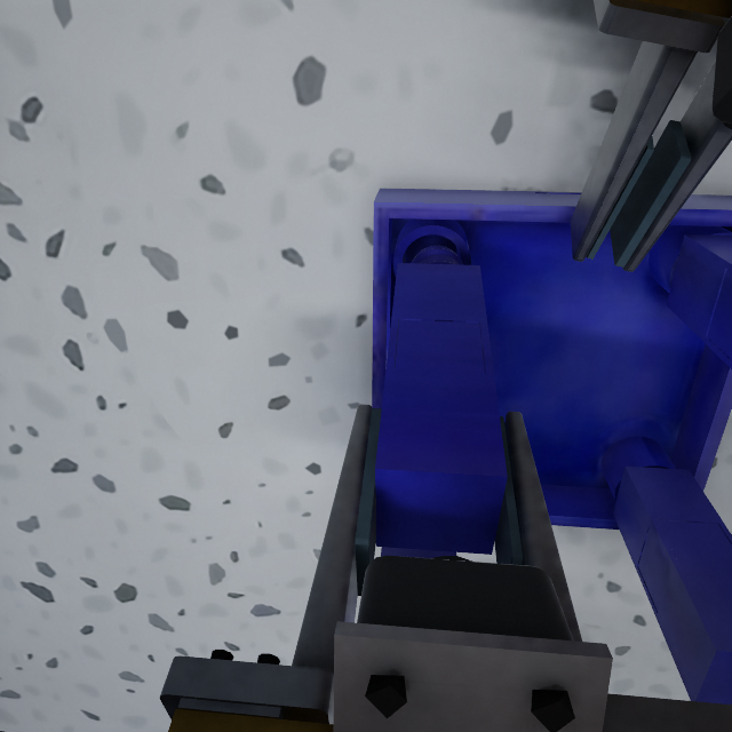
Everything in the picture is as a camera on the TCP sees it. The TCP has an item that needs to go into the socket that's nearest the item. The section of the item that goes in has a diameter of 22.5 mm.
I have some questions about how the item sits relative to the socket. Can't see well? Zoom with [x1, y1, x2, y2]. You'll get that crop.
[340, 200, 540, 400]
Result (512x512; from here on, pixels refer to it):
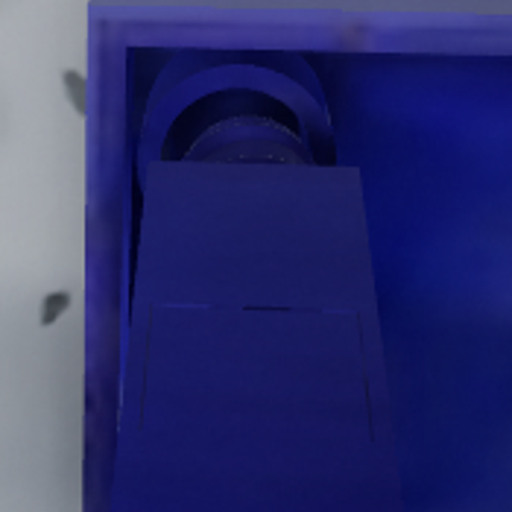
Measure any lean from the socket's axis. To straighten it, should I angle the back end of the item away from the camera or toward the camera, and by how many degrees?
Toward the camera, 11 degrees
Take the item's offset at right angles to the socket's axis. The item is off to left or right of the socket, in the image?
Right
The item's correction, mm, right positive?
-2 mm
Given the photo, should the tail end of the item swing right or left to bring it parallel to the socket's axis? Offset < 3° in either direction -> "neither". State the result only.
neither
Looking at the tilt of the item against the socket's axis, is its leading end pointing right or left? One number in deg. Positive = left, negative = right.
-1
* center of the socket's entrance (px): (235, 163)
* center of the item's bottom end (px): (247, 172)
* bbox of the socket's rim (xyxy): [159, 87, 313, 236]
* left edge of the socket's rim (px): (159, 167)
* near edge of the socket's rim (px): (233, 87)
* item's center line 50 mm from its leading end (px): (247, 349)
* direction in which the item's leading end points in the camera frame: [0.09, -0.61, 0.79]
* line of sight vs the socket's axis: 17°
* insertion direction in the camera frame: [0.10, -0.45, 0.89]
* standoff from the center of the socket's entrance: 5 mm
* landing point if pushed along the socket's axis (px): (246, 163)
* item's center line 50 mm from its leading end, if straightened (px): (251, 286)
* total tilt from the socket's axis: 11°
